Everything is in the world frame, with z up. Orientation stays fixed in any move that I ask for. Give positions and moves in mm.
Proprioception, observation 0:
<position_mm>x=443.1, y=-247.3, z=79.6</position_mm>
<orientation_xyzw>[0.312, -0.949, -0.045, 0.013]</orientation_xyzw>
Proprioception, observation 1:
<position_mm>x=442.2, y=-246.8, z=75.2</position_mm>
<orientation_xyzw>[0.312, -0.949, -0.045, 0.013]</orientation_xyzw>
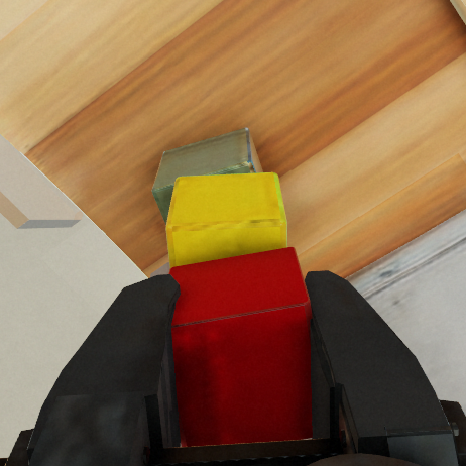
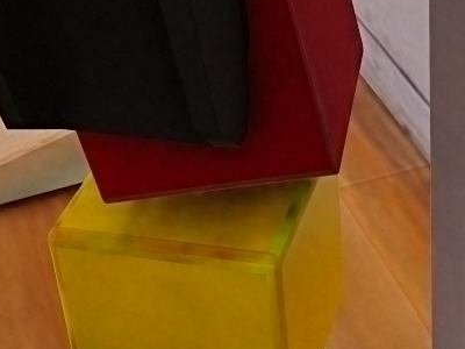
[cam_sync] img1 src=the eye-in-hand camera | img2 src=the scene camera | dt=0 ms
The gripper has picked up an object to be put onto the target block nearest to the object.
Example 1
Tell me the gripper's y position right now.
-246.8 mm
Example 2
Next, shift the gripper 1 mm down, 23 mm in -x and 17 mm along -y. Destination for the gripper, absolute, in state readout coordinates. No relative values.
x=419.2, y=-263.8, z=74.2
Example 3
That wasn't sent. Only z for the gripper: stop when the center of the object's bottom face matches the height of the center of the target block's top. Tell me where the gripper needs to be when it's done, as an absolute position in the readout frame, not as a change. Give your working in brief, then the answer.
Now at x=442.2, y=-246.8, z=75.2
Move by x=0.0, y=0.0, z=-6.4
x: 442.2 + 0.0 = 442.2
y: -246.8 + 0.0 = -246.8
z: 75.2 - 6.4 = 68.8
Answer: x=442.2, y=-246.8, z=68.8
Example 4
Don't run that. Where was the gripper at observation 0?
x=443.1, y=-247.3, z=79.6
